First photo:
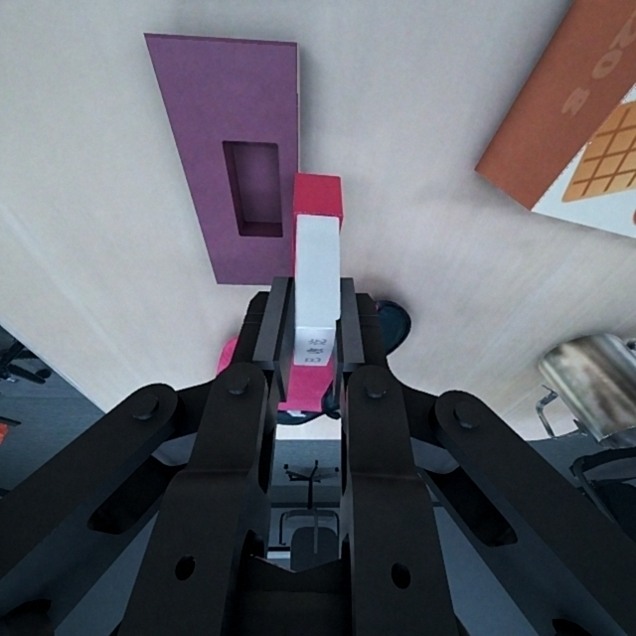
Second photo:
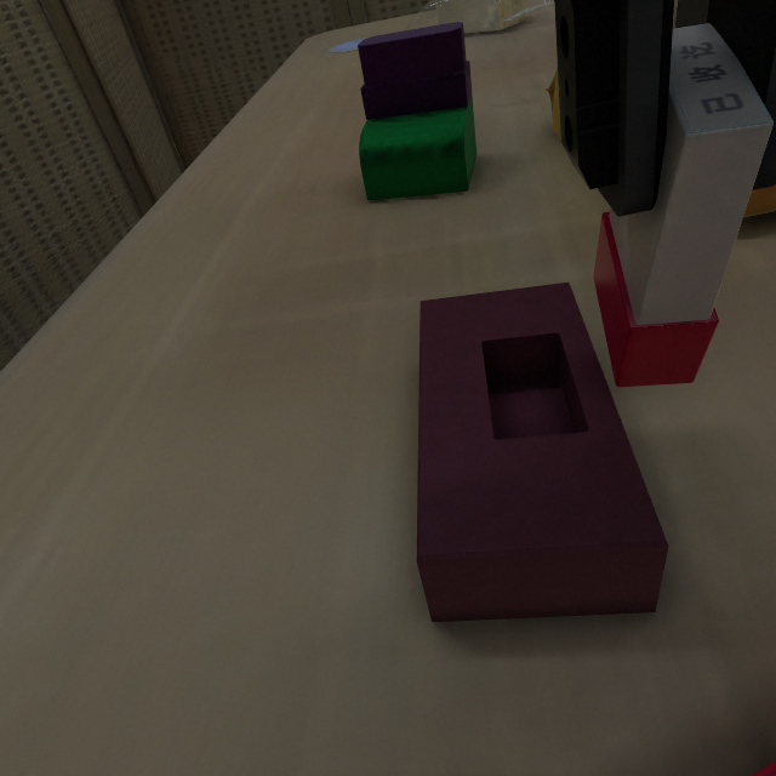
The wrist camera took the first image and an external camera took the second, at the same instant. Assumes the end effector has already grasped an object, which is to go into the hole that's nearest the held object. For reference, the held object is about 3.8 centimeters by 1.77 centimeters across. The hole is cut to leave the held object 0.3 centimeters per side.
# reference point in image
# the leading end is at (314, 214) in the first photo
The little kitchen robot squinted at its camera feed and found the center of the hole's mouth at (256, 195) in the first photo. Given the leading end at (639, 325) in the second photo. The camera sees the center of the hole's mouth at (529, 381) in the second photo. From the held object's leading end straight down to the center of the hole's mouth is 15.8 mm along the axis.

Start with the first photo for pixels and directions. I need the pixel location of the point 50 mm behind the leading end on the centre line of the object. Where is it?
(313, 311)
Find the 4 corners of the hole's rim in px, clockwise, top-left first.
(221, 140), (277, 143), (283, 237), (239, 236)
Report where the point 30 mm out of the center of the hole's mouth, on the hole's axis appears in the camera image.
(245, 224)
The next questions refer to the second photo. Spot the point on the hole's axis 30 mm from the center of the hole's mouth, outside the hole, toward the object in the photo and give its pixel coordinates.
(526, 288)
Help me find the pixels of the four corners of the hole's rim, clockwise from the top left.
(481, 341), (558, 332), (589, 431), (494, 440)
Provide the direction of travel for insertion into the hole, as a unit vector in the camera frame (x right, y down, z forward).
[0.18, 0.76, 0.62]
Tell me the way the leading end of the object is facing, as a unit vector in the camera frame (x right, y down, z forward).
[0.18, 0.56, 0.81]
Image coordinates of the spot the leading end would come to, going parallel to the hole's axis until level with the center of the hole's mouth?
(634, 373)
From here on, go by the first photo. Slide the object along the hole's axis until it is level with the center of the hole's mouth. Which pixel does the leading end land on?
(314, 199)
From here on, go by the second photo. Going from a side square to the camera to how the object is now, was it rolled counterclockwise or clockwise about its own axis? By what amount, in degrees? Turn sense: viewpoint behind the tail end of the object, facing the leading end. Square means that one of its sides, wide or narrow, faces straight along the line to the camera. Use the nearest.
Counterclockwise, 20 degrees
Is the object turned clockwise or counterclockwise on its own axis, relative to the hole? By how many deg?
Clockwise, 3 degrees
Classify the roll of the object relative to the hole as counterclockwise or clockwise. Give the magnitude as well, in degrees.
Clockwise, 3 degrees
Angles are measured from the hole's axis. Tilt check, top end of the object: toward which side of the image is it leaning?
Right
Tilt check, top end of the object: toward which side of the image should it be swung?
Left
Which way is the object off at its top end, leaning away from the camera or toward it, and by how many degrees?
Toward the camera, 15°
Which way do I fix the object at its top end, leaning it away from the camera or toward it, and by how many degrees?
Away from the camera, 15°
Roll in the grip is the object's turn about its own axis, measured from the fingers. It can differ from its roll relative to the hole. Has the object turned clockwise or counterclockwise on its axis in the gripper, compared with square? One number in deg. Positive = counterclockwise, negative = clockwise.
-6
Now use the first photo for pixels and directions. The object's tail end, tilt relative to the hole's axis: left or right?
Right
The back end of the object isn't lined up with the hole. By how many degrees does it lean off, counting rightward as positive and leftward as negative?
+3°
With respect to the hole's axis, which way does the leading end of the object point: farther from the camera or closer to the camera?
Closer
